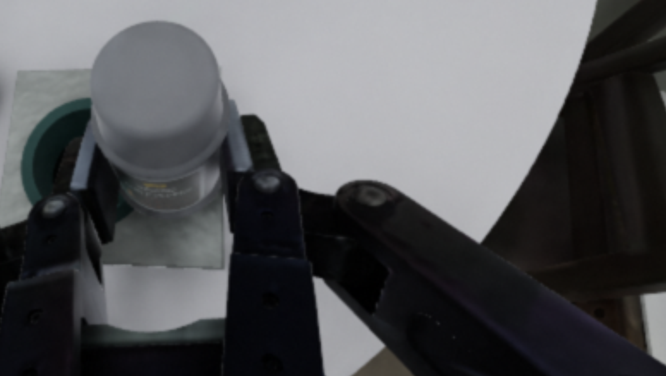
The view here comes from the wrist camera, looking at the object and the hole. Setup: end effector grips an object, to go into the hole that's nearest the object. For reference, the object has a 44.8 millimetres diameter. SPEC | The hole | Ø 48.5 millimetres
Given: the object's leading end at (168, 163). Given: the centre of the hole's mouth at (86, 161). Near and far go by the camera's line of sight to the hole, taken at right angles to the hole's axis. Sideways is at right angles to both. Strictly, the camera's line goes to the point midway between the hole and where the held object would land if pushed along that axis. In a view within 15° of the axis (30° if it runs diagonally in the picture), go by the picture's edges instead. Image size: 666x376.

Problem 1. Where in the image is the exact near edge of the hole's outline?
(111, 211)
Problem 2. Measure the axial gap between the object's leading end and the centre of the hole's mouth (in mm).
5.8
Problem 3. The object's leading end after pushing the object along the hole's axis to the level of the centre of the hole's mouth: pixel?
(168, 167)
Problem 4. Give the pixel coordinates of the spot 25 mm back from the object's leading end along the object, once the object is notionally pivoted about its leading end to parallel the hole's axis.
(165, 143)
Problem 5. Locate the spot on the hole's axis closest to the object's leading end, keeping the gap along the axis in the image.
(83, 157)
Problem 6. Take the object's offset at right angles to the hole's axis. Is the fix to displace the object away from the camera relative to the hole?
Yes
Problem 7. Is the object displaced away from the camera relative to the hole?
No
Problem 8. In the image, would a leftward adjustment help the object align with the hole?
Yes
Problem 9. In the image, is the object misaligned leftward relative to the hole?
No
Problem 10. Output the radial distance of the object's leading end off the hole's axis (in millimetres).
35.0
